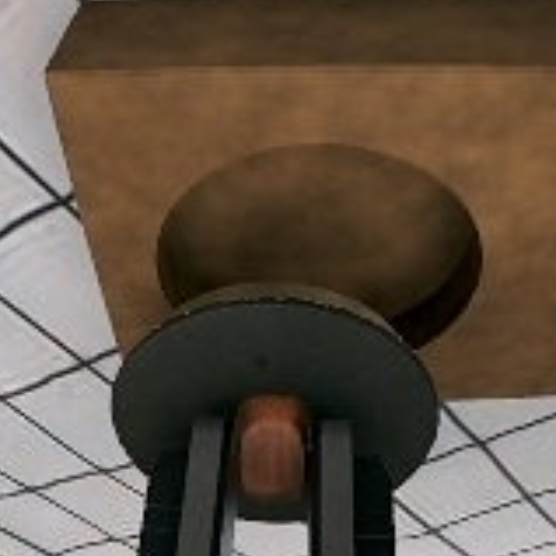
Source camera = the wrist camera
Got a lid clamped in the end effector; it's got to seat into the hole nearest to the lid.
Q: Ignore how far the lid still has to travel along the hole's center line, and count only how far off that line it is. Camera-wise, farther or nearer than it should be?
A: Farther
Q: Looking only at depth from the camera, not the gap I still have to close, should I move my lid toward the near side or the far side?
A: Toward the near side.
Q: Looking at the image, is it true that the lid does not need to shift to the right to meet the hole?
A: No
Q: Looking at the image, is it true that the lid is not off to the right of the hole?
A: Yes
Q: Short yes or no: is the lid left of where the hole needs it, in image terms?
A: Yes
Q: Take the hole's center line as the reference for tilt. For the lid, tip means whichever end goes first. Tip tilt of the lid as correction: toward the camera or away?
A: As correction, the tip should be tilted 10° toward the camera.
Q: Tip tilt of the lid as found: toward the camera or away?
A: As found, the tip is tilted 10° away from the camera.
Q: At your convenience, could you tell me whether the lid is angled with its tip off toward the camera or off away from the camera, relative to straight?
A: Away
